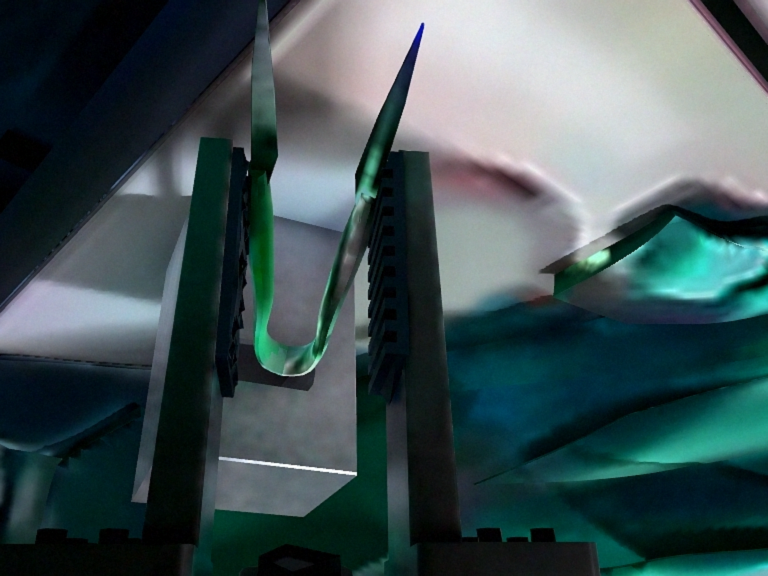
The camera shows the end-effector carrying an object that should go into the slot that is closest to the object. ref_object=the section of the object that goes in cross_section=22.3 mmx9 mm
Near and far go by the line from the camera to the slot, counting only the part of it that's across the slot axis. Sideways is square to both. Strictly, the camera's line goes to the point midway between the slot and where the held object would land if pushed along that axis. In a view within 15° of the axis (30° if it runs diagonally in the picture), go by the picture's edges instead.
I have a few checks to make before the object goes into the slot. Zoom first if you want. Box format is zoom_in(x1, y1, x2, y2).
zoom_in(250, 170, 570, 490)
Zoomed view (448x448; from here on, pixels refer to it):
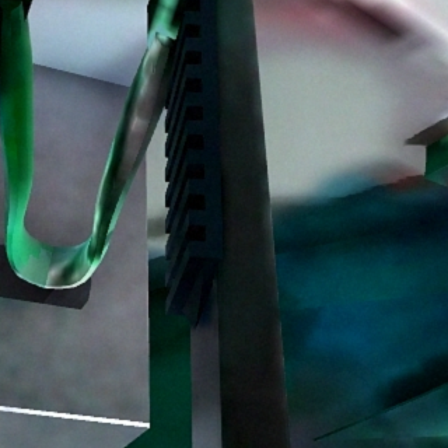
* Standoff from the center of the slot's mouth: 2.3 mm
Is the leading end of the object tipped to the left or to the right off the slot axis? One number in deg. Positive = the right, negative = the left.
13
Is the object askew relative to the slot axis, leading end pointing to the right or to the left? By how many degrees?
Right, 13 deg
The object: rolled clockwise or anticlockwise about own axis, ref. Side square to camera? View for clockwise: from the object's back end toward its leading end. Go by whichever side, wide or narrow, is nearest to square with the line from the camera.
Clockwise
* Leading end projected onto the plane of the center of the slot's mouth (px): (46, 275)
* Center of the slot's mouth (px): (29, 271)
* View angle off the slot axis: 31 deg
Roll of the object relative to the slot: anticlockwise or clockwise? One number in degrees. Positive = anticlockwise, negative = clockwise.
-8
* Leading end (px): (50, 270)
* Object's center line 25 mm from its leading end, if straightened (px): (94, 211)
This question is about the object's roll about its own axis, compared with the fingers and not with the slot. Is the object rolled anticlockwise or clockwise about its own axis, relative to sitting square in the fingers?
Clockwise
